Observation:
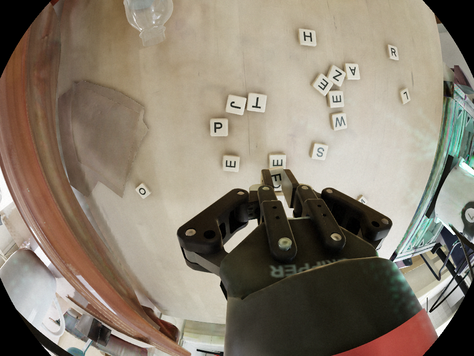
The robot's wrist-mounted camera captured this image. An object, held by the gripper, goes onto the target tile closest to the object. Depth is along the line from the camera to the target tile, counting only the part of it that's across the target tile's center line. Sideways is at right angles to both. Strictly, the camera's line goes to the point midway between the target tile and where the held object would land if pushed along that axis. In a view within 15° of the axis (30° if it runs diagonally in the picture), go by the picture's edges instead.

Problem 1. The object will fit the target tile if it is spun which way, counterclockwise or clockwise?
clockwise
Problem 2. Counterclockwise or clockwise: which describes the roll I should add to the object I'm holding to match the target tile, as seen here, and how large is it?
Clockwise, 11°.
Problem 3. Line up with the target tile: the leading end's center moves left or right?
right
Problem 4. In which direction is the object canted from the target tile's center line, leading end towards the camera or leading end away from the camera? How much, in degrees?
Can't tell exactly from this view: probably between 26 degrees towards and 11 degrees away. A closer look or another angle would help.
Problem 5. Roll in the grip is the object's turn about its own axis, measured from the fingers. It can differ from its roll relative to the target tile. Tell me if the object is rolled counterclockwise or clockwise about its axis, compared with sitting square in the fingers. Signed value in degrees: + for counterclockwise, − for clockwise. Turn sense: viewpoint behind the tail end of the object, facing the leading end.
14
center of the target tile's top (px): (277, 162)
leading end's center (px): (274, 175)
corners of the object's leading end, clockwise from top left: (263, 169), (282, 165), (284, 181), (266, 185)
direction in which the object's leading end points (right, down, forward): [0.03, -0.51, 0.86]
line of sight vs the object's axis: 32 degrees
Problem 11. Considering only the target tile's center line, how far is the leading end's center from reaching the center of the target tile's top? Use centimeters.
Unclear from this far: probably 2.50 to 4.60 cm. A closer look would settle it.
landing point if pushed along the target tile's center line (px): (270, 164)
